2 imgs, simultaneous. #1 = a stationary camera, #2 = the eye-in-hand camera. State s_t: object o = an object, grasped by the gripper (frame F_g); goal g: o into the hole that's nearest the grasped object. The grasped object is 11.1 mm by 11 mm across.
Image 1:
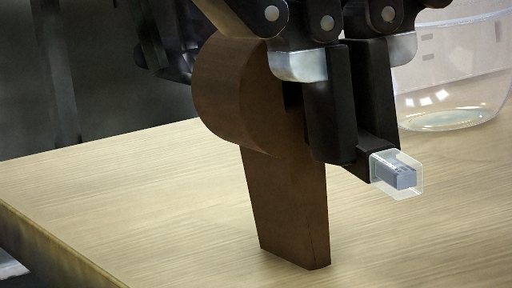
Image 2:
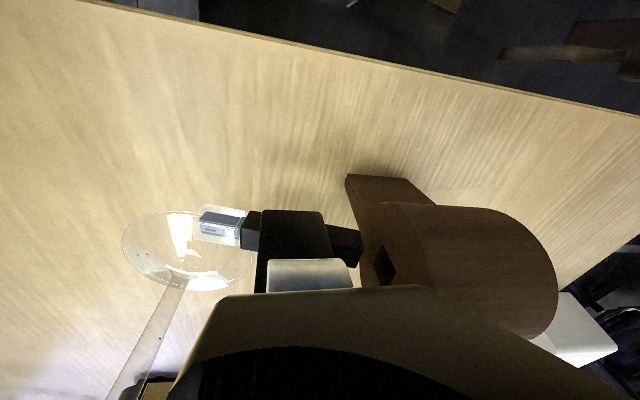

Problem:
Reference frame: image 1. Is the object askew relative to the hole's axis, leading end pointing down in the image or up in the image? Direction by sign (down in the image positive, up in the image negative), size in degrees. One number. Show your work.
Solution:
Leading end at [316, 124]
50 mm back along its center line: [391, 170]
If it were straight, that would be at [396, 145]
The difference has a component of 26.2 px down in the image
At about 3.28 px/mm, that's 26.2 / 3.28 = 8.0 mm
Its rear end leans asin(8.0 / 50) = 9° that way, so its leading end points up in the image
So: -9
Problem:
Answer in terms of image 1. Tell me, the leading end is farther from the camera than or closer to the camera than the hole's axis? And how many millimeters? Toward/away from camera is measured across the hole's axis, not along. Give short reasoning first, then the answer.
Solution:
Image 1: leading end at [316, 124], hole at [298, 93]
Image 2: leading end at [358, 249], hole at [383, 268]
Let g be the gap along the axis, d the offset away from image 1's camera, and s the offset downward in image 1
s ≈ 8.8 mm
In image 1 it looks 8.3 mm out along the axis: 0.49 g + 0.87 d - 0.02 s = 8.3
In image 2 it looks 8.6 mm out along the axis: 0.89 g + 0.44 d + 0.11 s = 8.6
Solving: g = 5.2 mm, d = 6.8 mm
So: 6.8 mm farther
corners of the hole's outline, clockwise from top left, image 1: [280, 79], [311, 72], [315, 106], [285, 113]
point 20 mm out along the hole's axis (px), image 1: [327, 99]
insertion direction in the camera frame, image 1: [-0.45, -0.14, 0.88]
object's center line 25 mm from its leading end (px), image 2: [295, 238]
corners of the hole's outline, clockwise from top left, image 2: [382, 243], [396, 272], [384, 294], [372, 265]
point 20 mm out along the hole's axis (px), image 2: [326, 268]
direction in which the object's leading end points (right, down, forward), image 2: [0.98, 0.19, 0.07]
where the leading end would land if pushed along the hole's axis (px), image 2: [371, 249]
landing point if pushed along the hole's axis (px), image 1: [309, 122]
